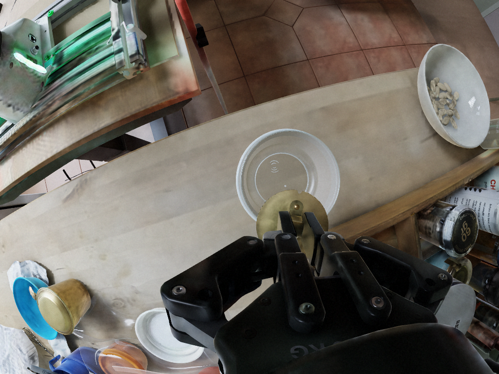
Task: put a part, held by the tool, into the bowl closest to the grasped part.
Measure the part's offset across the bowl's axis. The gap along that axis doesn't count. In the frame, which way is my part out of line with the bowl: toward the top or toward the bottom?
bottom
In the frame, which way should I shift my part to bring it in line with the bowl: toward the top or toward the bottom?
top
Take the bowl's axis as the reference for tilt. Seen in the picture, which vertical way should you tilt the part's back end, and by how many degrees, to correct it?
Down, 6°
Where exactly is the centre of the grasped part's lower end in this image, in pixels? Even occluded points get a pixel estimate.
[292, 225]
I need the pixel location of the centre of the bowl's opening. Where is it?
[291, 180]
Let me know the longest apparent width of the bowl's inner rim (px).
99 px
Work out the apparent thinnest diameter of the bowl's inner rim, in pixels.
97 px
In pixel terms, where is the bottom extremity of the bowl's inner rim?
[290, 230]
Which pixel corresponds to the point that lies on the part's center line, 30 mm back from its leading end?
[295, 230]
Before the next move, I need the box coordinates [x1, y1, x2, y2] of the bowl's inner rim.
[241, 131, 338, 229]
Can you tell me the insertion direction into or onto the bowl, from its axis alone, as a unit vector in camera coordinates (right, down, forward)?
[0.01, -0.04, 1.00]
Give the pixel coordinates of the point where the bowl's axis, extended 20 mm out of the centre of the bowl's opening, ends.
[296, 181]
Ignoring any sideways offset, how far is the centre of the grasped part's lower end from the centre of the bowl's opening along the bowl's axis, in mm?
Hard to tell when looking along the axis: roughly 2 to 23 mm. A look from the side would settle it.
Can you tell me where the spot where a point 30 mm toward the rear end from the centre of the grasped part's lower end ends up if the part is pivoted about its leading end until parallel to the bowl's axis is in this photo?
[299, 234]
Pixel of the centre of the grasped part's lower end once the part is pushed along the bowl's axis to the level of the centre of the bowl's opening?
[291, 224]
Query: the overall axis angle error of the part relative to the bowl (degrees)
8°
